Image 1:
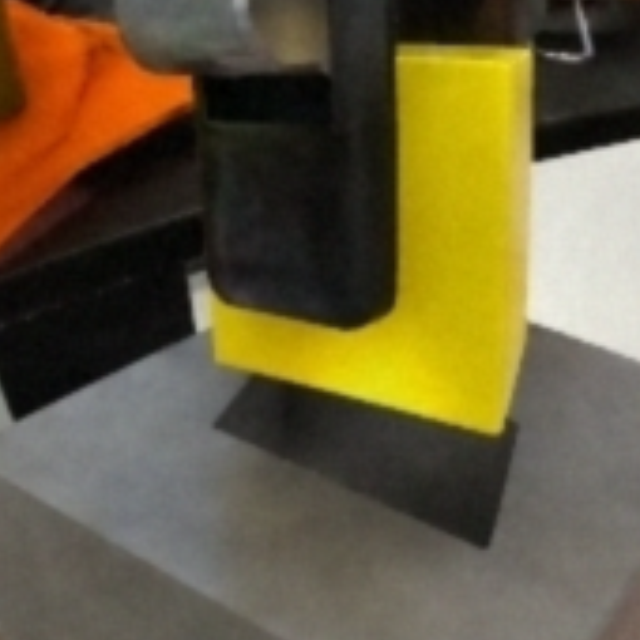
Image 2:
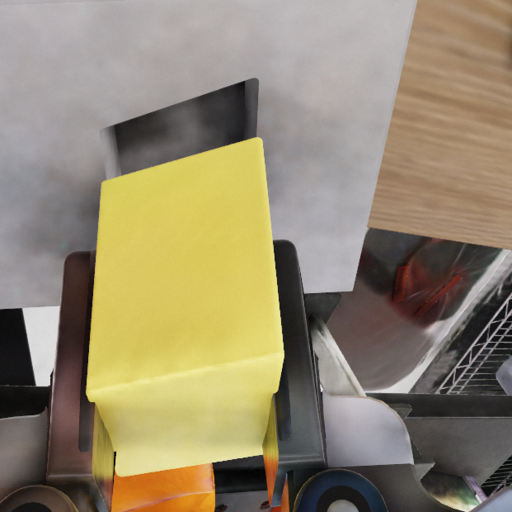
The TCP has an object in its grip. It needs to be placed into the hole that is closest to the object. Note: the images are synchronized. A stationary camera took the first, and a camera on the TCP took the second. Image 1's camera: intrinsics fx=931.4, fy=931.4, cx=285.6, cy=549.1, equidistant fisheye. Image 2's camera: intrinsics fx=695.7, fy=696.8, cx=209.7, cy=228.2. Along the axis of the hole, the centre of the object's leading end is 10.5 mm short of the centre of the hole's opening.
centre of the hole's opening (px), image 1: (370, 423)
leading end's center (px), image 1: (373, 351)
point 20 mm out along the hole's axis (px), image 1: (383, 282)
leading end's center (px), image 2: (183, 228)
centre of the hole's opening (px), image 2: (181, 187)
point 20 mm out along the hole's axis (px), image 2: (184, 266)
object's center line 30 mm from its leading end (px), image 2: (188, 380)
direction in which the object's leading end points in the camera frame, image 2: [-0.05, -0.81, 0.58]
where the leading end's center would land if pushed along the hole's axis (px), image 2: (182, 189)
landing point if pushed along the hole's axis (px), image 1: (367, 423)
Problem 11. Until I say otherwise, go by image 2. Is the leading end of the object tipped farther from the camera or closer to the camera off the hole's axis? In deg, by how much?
closer, 7°
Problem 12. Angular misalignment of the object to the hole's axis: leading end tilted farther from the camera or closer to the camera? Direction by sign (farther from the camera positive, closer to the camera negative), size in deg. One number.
-7
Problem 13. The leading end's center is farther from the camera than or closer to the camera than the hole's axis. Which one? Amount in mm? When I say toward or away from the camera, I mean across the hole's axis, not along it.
farther, 0.4 mm
